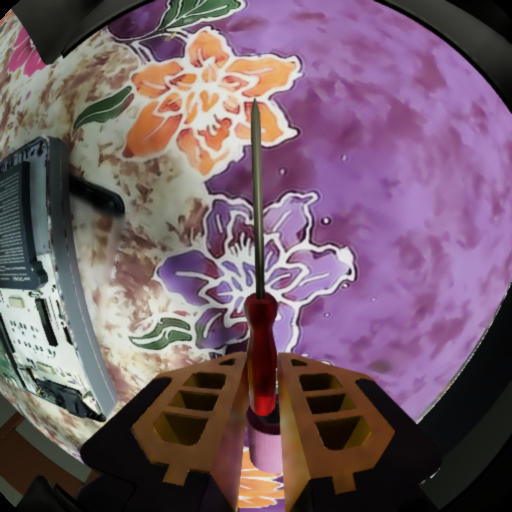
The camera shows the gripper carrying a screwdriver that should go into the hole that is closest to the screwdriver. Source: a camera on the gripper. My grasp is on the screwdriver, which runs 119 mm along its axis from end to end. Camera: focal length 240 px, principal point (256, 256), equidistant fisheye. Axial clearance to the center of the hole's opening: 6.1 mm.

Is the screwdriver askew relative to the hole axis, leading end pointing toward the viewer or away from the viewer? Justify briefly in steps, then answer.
Leading end at (262, 410)
50 mm back along its center line: (260, 319)
If it were straight, that would be at (261, 313)
The difference has a component of 5.4 px toward the viewer
At about 1.27 px/mm, that's 5.4 / 1.27 = 4.3 mm
Its back end leans asin(4.3 / 50) = 5° that way, so its leading end points away from the viewer
=> away

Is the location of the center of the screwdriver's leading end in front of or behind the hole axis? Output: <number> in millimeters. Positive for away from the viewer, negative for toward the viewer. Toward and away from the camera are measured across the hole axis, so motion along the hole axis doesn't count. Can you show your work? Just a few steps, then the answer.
Leading end at (262, 410), hole at (275, 413)
Gap along the axis ≈ 6.1 mm
Pushed straight in, it lands at (263, 418)
Its miss has a component of 5.3 px toward the viewer
Scale that way ≈ 1.51 px/mm
Offset = 5.3 / 1.51 = 3.5 mm
=> -3.5
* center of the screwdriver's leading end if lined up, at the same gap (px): (276, 404)
